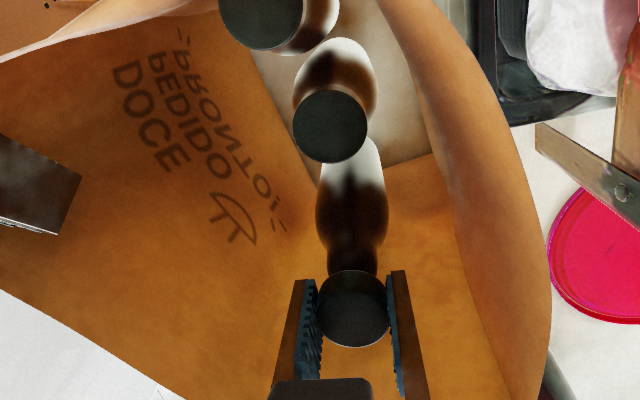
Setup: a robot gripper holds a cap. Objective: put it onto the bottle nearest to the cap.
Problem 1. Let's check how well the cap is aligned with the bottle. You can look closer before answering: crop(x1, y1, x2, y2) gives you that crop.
crop(290, 230, 430, 370)
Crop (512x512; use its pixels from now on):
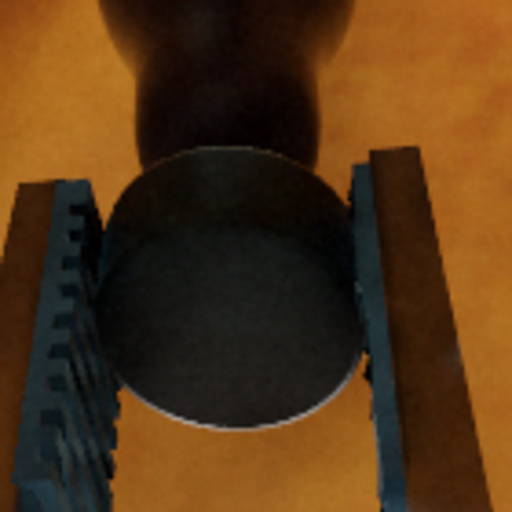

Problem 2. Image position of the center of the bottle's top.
(227, 169)

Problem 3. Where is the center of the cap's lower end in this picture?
(231, 247)

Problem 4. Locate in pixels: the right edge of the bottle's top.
(305, 169)

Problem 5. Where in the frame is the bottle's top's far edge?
(228, 229)

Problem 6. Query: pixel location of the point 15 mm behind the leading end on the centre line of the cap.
(228, 335)

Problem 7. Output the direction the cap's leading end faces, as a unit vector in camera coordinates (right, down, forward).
[0.10, -0.44, 0.89]

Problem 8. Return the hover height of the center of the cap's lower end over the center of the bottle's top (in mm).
21 mm

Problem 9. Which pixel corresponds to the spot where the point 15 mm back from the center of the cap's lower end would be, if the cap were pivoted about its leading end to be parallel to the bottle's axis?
(232, 336)

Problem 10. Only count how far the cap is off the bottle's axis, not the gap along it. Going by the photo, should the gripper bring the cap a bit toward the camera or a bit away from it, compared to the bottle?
A bit away from the camera, 4 mm.

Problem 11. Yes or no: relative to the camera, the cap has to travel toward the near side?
No

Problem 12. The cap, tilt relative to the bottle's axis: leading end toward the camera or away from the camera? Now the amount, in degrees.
0°

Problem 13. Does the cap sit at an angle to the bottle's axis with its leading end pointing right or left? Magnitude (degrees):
Right, 2°
